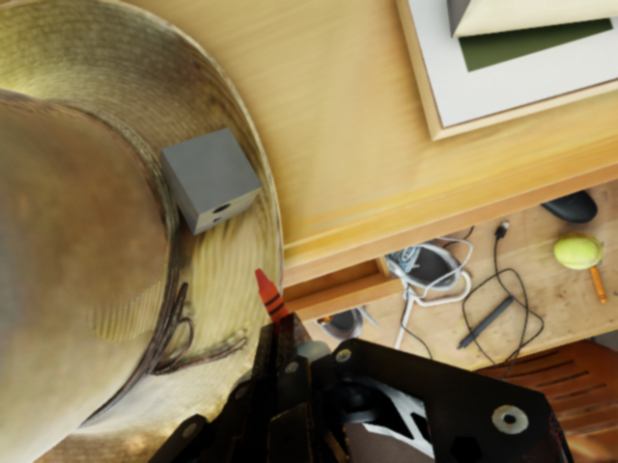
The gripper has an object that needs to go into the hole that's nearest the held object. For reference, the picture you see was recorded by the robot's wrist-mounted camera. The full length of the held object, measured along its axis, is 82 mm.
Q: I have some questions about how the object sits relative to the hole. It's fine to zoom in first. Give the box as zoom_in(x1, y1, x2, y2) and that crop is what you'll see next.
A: zoom_in(160, 200, 320, 360)
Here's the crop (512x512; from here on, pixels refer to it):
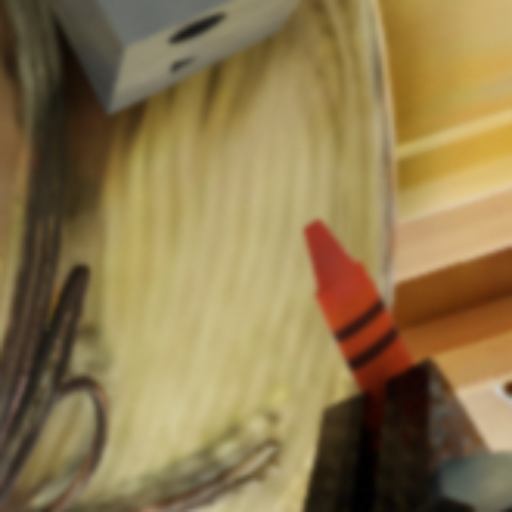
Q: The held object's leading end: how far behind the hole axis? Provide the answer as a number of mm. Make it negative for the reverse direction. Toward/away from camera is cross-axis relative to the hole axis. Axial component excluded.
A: -1
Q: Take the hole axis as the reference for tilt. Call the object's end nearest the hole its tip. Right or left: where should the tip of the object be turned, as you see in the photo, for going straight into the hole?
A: left
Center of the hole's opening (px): [197, 28]
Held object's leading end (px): [310, 221]
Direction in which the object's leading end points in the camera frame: [-0.46, -0.88, 0.11]
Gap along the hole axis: 35 mm
